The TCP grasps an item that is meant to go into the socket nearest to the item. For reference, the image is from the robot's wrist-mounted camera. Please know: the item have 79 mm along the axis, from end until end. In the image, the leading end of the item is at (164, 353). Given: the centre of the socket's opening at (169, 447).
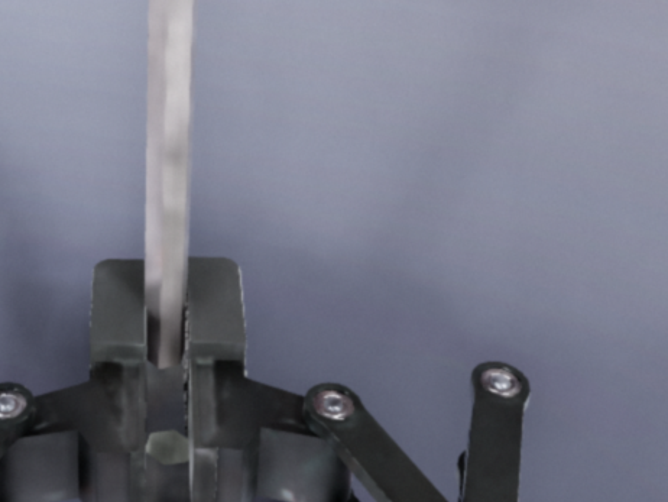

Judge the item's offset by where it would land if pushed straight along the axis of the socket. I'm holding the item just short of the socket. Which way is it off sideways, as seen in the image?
Left.
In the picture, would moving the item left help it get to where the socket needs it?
No
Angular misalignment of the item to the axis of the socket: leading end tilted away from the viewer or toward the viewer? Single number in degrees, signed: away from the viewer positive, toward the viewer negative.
12
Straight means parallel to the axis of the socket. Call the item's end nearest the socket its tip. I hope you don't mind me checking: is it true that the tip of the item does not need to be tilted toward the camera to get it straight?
No
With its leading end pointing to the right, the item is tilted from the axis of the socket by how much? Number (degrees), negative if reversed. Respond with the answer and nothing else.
3
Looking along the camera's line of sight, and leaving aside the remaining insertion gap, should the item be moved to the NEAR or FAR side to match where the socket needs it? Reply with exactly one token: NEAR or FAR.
NEAR
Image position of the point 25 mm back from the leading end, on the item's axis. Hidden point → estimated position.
(167, 229)
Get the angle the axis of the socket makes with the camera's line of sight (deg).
48
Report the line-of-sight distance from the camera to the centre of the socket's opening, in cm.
19.3 cm
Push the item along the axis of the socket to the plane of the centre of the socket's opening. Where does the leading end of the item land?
(156, 423)
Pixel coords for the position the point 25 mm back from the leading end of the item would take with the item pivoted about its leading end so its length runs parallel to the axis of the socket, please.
(179, 206)
